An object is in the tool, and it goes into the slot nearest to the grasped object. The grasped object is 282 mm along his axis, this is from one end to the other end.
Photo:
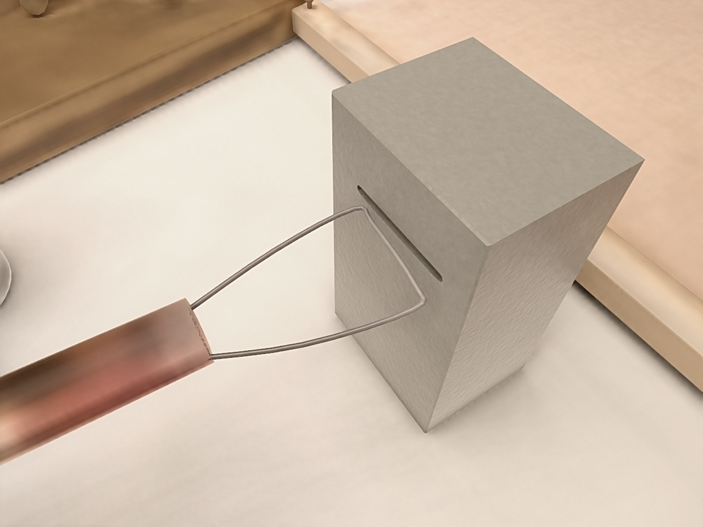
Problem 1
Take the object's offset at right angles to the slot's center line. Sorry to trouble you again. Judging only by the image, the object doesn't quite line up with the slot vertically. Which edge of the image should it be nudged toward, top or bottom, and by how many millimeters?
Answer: Top, 4 mm

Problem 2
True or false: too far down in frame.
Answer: True

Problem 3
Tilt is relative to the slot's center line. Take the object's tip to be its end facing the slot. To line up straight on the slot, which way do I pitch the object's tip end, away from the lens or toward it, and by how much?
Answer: Away from the lens, 8°

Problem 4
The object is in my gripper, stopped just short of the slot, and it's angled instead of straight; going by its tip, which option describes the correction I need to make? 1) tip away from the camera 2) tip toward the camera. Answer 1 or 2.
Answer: 1

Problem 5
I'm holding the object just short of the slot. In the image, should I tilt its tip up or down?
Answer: Up

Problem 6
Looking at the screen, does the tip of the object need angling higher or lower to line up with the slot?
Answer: Higher
